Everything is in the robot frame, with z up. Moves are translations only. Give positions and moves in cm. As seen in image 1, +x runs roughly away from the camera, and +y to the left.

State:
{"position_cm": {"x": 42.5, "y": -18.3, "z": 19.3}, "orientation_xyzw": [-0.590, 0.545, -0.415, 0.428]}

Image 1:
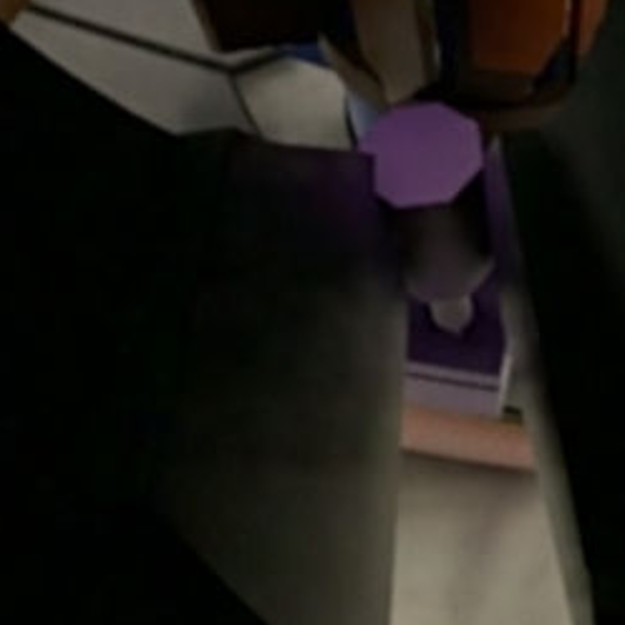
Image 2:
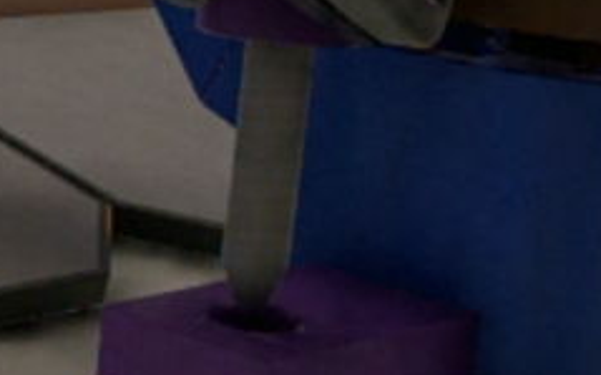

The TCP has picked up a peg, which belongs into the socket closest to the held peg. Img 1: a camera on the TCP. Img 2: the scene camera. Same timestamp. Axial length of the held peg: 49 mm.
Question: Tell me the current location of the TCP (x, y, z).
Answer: {"x": 42.5, "y": -18.3, "z": 19.3}
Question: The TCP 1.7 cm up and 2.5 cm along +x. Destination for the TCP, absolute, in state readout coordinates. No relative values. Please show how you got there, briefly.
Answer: Now at {"x": 42.5, "y": -18.3, "z": 19.3}
Move by {"x": 2.5, "y": 0.0, "z": 1.7}
x: 42.5 + 2.5 = 45.0
y: -18.3 + 0.0 = -18.3
z: 19.3 + 1.7 = 21.0
Answer: {"x": 45.0, "y": -18.3, "z": 21.0}
